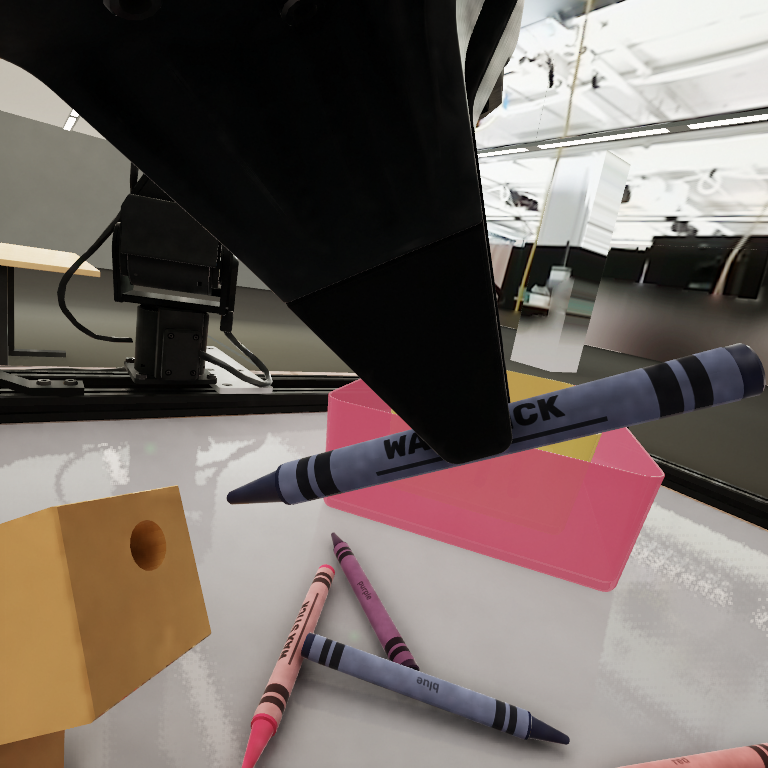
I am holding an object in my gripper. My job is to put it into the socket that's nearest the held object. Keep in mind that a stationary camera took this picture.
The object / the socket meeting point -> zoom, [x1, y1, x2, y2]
[50, 350, 400, 700]
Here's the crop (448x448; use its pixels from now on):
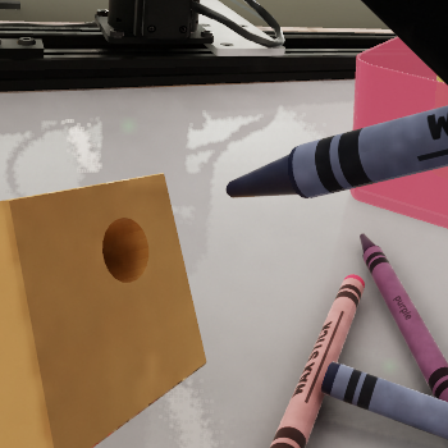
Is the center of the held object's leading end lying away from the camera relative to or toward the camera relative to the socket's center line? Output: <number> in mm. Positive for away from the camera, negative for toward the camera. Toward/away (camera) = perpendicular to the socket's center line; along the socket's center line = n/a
1.6
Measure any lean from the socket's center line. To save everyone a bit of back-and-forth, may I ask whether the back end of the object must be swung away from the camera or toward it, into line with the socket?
Away
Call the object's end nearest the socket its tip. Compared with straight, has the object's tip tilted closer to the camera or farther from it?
Farther from the camera.
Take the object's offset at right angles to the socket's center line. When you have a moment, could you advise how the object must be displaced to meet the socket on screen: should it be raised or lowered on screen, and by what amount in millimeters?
Lowered, 4.2 mm
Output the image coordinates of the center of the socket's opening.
[126, 249]
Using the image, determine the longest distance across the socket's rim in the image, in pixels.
66 px
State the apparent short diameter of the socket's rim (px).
46 px
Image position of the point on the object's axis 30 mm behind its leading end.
[400, 147]
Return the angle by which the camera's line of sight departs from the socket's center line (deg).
50.5°
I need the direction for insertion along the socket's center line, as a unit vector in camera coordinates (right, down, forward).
[-0.93, 0.32, 0.17]
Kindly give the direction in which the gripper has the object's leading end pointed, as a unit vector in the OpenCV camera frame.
[-0.92, 0.28, 0.29]
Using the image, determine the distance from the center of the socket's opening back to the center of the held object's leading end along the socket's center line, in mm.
19.0 mm
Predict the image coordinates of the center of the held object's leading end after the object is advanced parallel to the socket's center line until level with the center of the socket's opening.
[127, 222]
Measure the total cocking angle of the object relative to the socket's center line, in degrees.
7.4°
